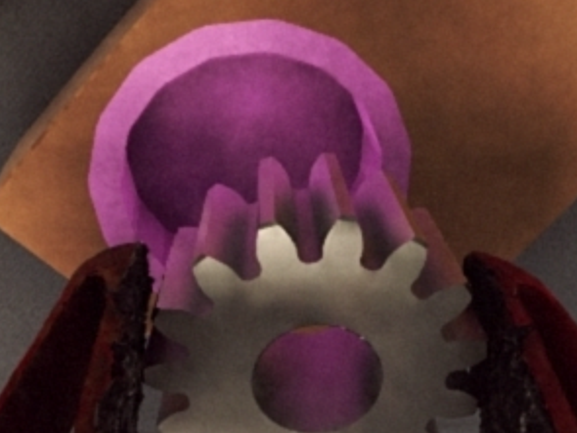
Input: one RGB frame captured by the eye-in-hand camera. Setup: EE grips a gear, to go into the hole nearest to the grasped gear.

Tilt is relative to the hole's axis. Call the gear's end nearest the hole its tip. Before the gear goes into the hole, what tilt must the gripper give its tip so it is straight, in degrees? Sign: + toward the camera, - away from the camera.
+6.7°
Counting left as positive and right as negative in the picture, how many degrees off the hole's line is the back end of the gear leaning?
4.0°
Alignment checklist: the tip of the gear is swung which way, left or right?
right
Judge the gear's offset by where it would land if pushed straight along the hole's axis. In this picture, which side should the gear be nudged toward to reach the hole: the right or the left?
It should be nudged toward the left.
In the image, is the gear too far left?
No
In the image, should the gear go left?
Yes
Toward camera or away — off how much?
8 mm away from the camera.
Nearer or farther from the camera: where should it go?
nearer
